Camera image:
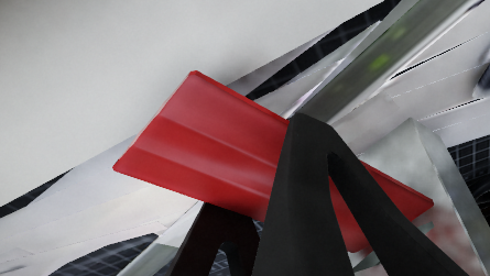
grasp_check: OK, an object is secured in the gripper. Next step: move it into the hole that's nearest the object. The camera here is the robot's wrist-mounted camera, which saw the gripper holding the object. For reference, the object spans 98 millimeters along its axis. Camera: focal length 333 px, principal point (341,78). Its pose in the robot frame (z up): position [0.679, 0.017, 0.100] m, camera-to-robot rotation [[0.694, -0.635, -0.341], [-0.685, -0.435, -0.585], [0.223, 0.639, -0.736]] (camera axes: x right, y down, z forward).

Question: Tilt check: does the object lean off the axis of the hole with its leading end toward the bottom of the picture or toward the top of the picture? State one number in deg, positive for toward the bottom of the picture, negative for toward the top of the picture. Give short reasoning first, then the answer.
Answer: Leading end at (392,229)
50 mm back along its center line: (294,187)
If it were straight, that would be at (297,202)
The difference has a component of 14.5 px toward the top of the picture
At about 3.32 px/mm, that's 14.5 / 3.32 = 4.4 mm
Its back end leans asin(4.4 / 50) = 5° that way, so its leading end points toward the bottom of the picture
Answer: 5
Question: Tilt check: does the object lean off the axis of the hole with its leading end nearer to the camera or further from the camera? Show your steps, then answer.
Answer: Leading end at (392,229)
50 mm back along its center line: (294,187)
If it were straight, that would be at (297,202)
The difference has a component of 7.5 px further from the camera
At about 1.89 px/mm, that's 7.5 / 1.89 = 4.0 mm
Its back end leans asin(4.0 / 50) = 5° that way, so its leading end points nearer to the camera
Answer: Nearer
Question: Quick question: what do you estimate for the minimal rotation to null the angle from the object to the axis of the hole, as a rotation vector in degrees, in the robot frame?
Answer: [7, 0, -1]
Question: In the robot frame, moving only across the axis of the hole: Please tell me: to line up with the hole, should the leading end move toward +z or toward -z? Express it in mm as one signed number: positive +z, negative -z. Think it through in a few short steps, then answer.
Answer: Move toward the bottom of the picture ≈ 7.7 mm, along [-0.58, 0.00, 0.81]
Move further from the camera ≈ 1.0 mm, along [-0.81, 0.00, -0.58]
z: 7.7 × 0.81 + 1.0 × -0.58 = 5.7 mm
Answer: 5.7
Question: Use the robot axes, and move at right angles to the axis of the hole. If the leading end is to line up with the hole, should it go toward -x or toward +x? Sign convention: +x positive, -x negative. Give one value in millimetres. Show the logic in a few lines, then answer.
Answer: Move toward the bottom of the picture ≈ 7.7 mm, along [-0.58, 0.00, 0.81]
Move further from the camera ≈ 1.0 mm, along [-0.81, 0.00, -0.58]
x: 7.7 × -0.58 + 1.0 × -0.81 = -5.3 mm
Answer: -5.3
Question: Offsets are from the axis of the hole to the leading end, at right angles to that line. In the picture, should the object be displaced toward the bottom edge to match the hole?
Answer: Yes
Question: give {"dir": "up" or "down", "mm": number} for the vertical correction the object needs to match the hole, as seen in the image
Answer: {"dir": "down", "mm": 7.7}
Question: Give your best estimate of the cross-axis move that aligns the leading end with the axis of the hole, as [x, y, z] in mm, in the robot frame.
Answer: [-5.3, 0.0, 5.7]
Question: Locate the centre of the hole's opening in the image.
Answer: (388,250)
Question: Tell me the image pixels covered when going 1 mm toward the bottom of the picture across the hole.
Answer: 2.8
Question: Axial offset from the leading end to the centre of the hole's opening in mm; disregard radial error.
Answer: 1.0 mm
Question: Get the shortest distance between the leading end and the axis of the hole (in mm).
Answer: 7.8
